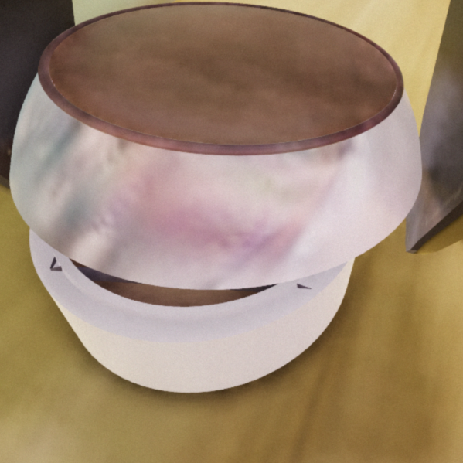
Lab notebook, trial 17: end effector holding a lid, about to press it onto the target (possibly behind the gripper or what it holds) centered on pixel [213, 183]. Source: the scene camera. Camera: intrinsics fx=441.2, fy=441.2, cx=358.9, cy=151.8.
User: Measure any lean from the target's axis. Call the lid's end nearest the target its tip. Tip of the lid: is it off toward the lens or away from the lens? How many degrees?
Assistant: Toward the lens, 6.6°
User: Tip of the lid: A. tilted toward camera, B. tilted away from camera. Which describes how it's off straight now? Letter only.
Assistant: A
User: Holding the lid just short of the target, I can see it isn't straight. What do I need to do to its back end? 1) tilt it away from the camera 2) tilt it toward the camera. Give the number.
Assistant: 2
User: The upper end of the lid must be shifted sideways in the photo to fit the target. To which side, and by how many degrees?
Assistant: Left, 2.6°
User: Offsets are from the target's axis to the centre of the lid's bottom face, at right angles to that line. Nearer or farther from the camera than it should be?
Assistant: nearer
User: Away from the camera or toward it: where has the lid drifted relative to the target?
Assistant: Toward it
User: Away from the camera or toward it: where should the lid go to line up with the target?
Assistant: Away from it
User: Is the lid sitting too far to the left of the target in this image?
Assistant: No
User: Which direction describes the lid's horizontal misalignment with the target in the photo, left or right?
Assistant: Right
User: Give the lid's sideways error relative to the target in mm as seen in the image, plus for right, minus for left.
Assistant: +6 mm
